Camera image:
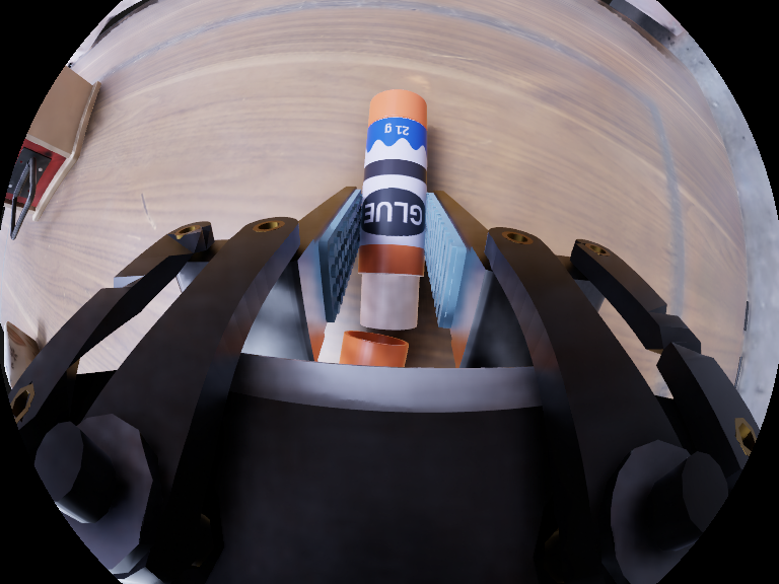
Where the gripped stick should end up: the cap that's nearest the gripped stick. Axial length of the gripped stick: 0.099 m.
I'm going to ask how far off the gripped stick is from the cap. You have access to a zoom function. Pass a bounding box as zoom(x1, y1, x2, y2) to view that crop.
zoom(160, 80, 480, 400)
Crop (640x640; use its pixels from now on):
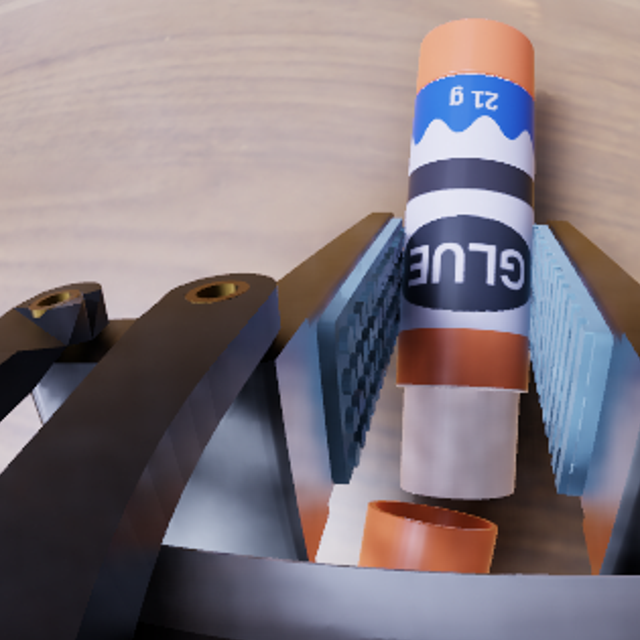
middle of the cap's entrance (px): (433,514)
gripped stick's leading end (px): (457,488)
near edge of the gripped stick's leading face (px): (457,499)
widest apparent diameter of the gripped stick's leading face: 113 px
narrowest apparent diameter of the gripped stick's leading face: 19 px
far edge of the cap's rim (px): (435,507)
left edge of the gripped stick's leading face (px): (400,485)
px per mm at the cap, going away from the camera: 0.7
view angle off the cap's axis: 82 degrees
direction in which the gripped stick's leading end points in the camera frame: [-0.05, 1.00, 0.05]
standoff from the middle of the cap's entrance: 6 mm
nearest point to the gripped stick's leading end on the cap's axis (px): (438,486)
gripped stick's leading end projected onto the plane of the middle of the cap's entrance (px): (451,516)

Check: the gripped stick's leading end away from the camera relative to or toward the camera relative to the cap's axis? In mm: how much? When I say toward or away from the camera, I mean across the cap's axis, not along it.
Can't tell exactly from this view: somewhere between 8 mm toward and 5 mm away. A closer look or another angle would help.

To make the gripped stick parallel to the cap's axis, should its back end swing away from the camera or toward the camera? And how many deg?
away, 5 degrees

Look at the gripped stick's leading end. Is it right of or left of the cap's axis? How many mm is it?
right, 4 mm

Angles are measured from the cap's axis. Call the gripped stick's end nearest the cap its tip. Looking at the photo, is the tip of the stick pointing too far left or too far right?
It's pointing too far right.

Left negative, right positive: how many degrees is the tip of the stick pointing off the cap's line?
8°
